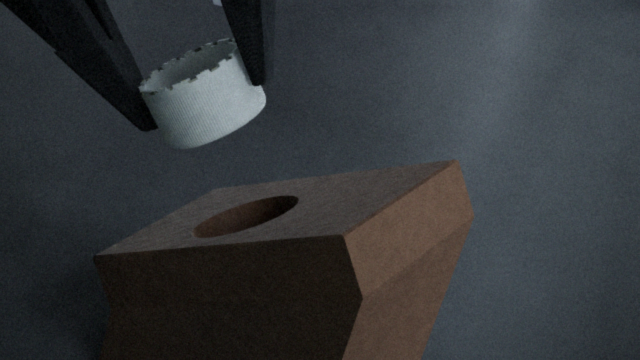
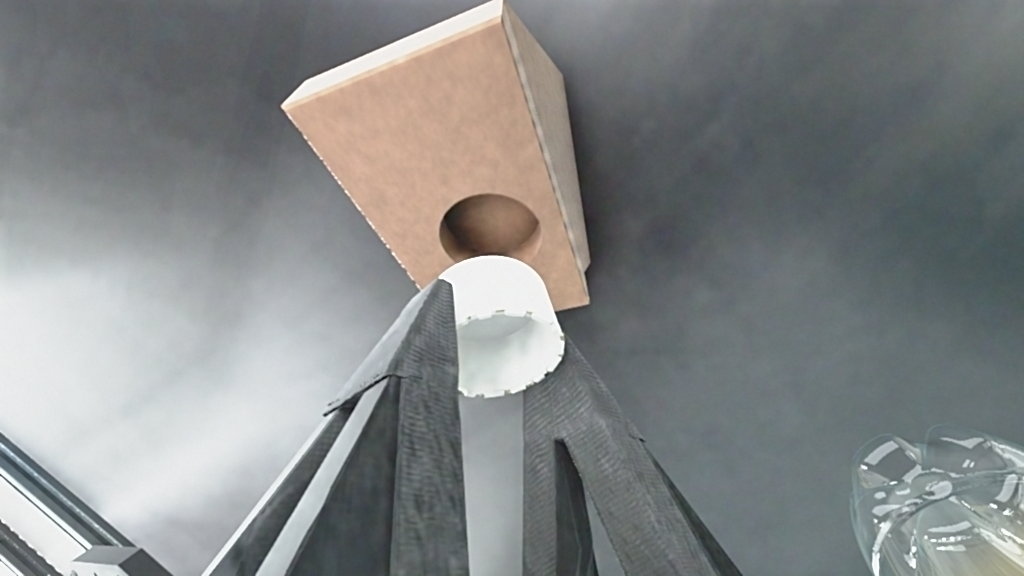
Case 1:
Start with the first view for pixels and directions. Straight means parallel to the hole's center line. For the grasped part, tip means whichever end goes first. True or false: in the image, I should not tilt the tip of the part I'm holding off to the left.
False

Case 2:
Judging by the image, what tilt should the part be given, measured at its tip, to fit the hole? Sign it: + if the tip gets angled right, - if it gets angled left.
-8°

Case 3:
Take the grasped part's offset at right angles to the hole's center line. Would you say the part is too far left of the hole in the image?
No

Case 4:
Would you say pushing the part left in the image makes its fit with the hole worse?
No

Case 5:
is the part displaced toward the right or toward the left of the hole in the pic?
toward the right

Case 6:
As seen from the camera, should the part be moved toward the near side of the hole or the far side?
far

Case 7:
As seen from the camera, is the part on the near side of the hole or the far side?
near

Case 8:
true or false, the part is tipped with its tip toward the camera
false

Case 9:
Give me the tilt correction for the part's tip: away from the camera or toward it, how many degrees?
Toward the camera, 7°
